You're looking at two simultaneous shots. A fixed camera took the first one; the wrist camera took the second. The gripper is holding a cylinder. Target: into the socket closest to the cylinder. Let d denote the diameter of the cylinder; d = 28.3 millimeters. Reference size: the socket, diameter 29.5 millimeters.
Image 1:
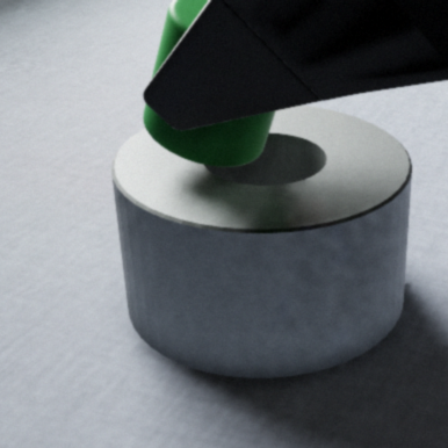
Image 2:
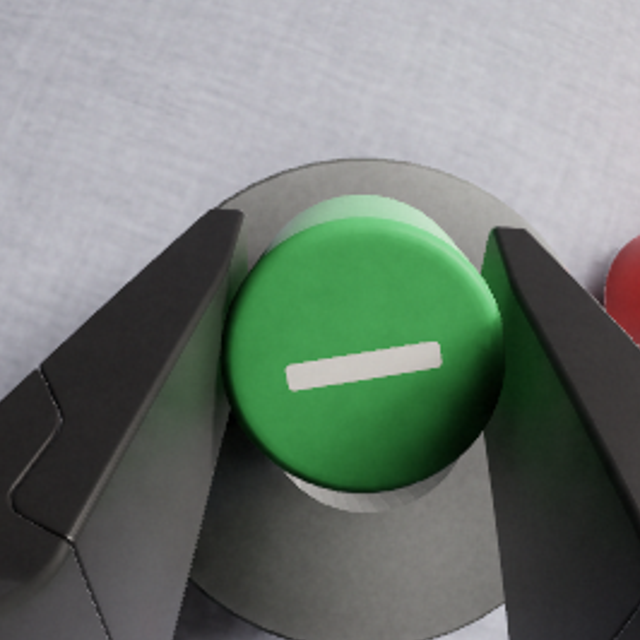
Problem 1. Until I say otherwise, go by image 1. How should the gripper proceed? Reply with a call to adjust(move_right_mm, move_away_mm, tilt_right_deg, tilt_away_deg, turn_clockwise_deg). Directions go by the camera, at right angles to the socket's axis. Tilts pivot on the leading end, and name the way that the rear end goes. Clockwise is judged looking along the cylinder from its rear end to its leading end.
adjust(14.2, 0.0, -16, 7, 0)
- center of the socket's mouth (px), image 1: (265, 157)
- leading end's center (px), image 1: (203, 134)
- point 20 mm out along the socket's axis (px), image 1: (263, 78)
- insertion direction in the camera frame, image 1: [-0.06, 0.86, 0.51]
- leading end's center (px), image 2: (361, 302)
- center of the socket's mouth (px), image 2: (369, 407)
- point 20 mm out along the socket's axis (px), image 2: (387, 414)
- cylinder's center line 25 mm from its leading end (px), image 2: (363, 354)
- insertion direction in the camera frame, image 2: [0.00, 0.05, 1.00]
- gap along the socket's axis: 6.5 mm
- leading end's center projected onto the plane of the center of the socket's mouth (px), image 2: (356, 306)
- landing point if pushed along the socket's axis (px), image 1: (205, 159)
